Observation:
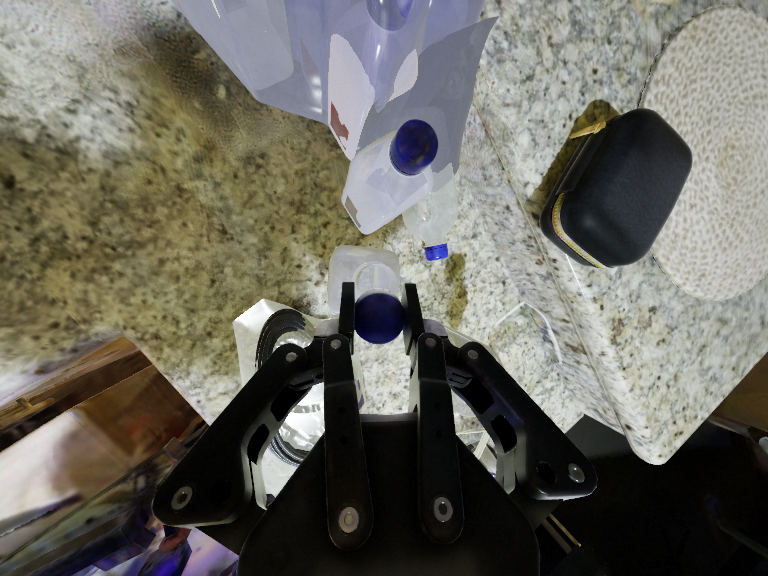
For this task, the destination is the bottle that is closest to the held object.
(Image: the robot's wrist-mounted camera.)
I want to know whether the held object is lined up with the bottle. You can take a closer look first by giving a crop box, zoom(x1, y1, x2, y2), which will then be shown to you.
zoom(300, 220, 460, 380)
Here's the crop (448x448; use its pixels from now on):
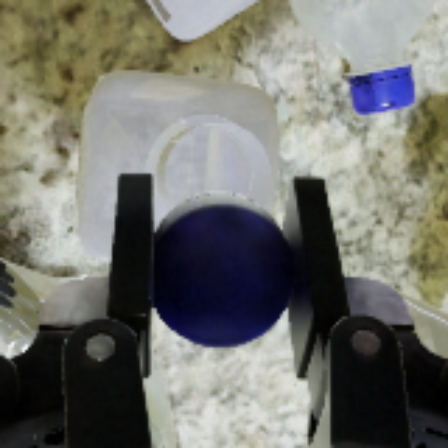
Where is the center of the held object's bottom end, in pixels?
(217, 257)
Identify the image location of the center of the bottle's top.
(219, 177)
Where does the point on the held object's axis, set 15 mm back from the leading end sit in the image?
(221, 277)
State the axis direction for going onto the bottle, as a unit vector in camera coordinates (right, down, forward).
[-0.25, -0.07, 0.97]
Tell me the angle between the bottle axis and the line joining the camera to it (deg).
13
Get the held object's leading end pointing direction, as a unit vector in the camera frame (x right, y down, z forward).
[-0.08, -0.17, 0.98]
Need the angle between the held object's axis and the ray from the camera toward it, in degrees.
16
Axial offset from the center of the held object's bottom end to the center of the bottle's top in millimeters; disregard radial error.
Unclear when looking along the axis: probably 0 to 15 mm. A look from the side would settle it.
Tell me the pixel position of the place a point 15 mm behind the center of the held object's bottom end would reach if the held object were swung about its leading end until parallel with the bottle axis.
(233, 270)
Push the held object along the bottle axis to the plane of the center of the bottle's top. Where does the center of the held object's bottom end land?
(209, 251)
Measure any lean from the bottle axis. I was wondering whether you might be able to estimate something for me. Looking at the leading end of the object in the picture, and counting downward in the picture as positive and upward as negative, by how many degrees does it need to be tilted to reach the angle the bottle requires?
+5°
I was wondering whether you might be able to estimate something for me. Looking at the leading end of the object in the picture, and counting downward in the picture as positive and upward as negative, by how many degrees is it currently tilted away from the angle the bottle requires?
-5°
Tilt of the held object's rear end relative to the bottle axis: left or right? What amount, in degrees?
10° left
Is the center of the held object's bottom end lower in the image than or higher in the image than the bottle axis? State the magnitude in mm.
17.7 mm lower
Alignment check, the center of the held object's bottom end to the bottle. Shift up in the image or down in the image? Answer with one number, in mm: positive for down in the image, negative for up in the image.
-17.7
